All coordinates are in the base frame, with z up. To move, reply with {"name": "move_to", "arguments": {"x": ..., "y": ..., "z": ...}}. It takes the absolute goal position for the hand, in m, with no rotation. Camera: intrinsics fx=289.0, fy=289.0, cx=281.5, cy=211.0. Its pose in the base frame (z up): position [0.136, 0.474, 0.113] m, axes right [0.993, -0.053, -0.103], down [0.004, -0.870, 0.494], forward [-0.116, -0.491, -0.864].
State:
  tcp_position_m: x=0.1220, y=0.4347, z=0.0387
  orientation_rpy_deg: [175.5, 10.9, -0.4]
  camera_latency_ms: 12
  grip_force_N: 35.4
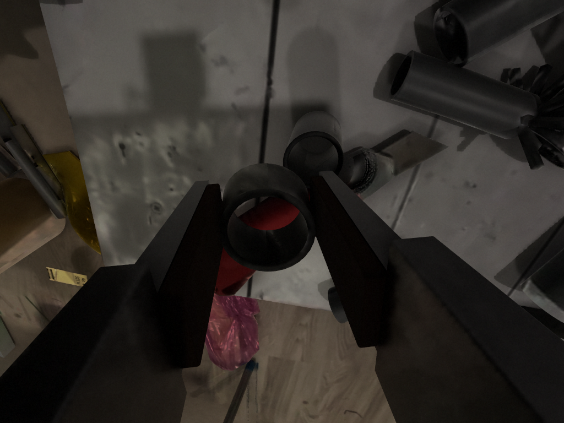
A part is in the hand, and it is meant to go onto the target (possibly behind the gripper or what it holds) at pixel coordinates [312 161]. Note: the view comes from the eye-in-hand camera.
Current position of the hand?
x=0.1220, y=0.4347, z=0.0387

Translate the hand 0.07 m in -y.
{"name": "move_to", "arguments": {"x": 0.1220, "y": 0.3647, "z": 0.0387}}
